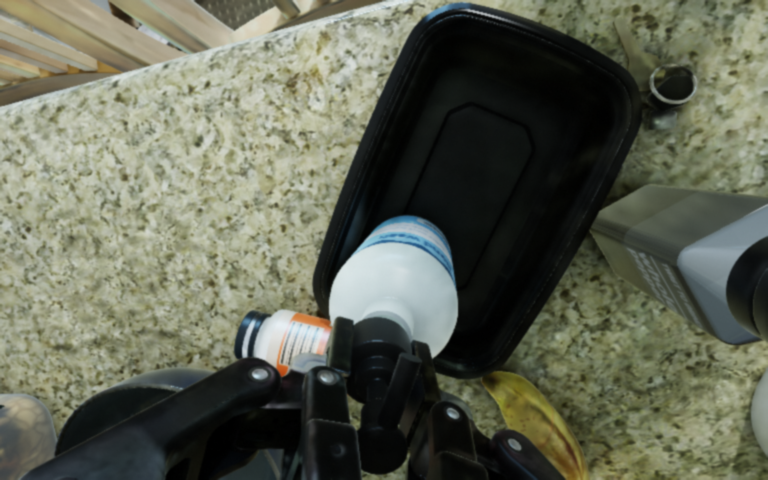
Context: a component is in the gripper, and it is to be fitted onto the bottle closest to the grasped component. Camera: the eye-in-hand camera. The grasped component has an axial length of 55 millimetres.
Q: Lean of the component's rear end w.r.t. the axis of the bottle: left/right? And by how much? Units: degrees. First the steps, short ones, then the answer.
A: Leading end at (376, 347)
50 mm back along its center line: (378, 440)
If it were straight, that would be at (352, 425)
The difference has a component of 29.6 px right
At about 3.5 px/mm, that's 29.6 / 3.5 = 8.5 mm
Its rear end leans asin(8.5 / 50) = 10° that way, so its leading end points left
Answer: 10° right
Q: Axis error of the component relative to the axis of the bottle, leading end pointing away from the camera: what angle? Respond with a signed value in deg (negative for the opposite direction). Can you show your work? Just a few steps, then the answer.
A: If it were straight, the component would be seen about 27° from end-on
It's seen about 31° from end-on
Its rear end leans 31 - 27 = 4° away from the camera, so its leading end points towards the camera
Answer: -4
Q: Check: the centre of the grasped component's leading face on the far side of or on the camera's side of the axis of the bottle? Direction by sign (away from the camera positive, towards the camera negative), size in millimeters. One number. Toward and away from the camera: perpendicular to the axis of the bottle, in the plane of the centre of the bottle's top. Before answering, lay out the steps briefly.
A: Leading end at (376, 347), bottle at (383, 337)
Gap along the axis ≈ 9.0 mm
Pushed straight on, it lands at (379, 337)
Its miss has a component of 1.8 px away from the camera
Scale that way ≈ 2.17 px/mm
Offset = 1.8 / 2.17 = 0.8 mm
Answer: 0.8
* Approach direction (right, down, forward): [0.12, -0.19, 0.97]
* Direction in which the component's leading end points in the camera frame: [-0.03, -0.28, 0.96]
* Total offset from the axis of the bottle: 1.8 mm
